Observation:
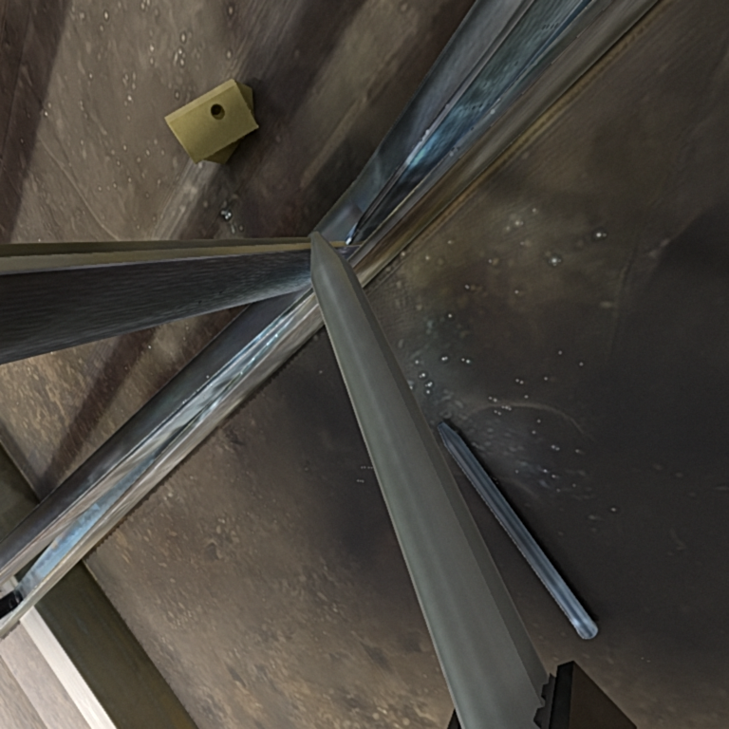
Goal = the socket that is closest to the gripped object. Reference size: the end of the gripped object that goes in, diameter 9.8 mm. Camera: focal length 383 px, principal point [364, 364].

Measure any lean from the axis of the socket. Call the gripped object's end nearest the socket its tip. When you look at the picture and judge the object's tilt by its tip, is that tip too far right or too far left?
The tip is too far right.
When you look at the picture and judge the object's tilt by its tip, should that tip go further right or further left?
The tip should go further left.
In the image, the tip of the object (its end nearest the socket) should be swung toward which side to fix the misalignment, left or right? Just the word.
left
